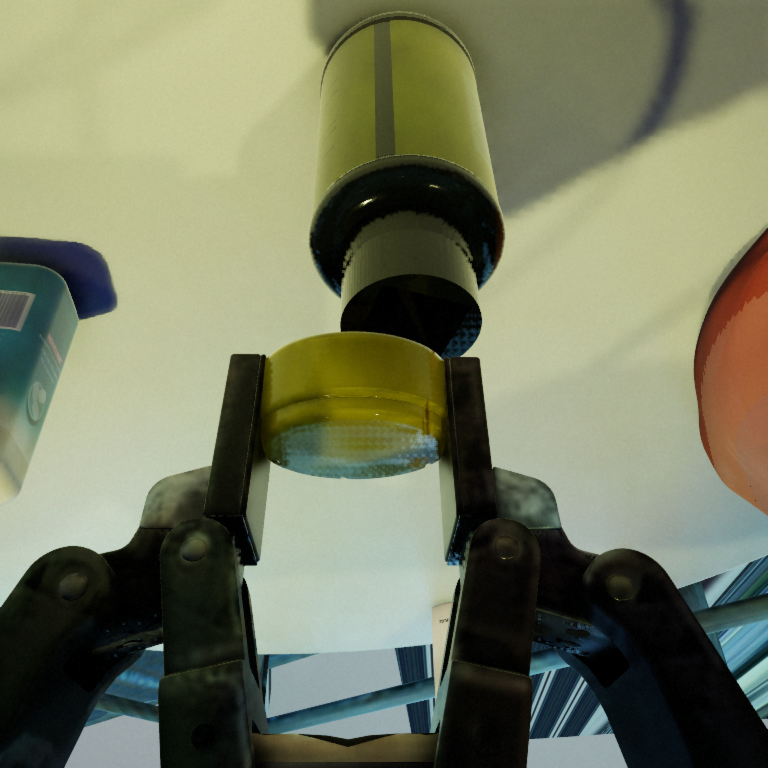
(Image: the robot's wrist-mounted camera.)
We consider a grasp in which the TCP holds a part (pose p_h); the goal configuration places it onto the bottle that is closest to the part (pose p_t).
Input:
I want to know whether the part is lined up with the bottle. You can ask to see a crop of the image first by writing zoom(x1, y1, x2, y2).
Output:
zoom(200, 50, 640, 490)
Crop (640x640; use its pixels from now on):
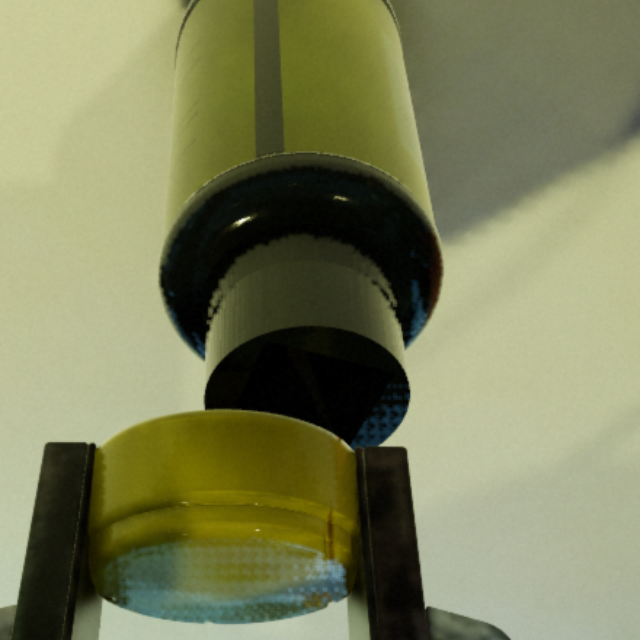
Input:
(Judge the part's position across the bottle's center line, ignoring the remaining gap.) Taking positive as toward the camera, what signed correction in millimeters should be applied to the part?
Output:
-1 mm
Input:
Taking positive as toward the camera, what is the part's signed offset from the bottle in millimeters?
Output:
+1 mm
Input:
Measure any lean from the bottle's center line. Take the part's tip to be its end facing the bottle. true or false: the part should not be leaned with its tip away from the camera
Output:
false
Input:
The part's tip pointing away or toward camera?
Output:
toward
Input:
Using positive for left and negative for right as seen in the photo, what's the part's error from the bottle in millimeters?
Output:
+13 mm
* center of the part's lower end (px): [225, 475]
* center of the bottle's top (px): [306, 402]
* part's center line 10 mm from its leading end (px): [224, 538]
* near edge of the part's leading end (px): [217, 409]
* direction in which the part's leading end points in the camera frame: [-0.01, -0.91, 0.42]
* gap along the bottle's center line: 15 mm
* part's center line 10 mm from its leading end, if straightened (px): [224, 530]
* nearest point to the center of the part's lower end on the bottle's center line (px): [310, 477]
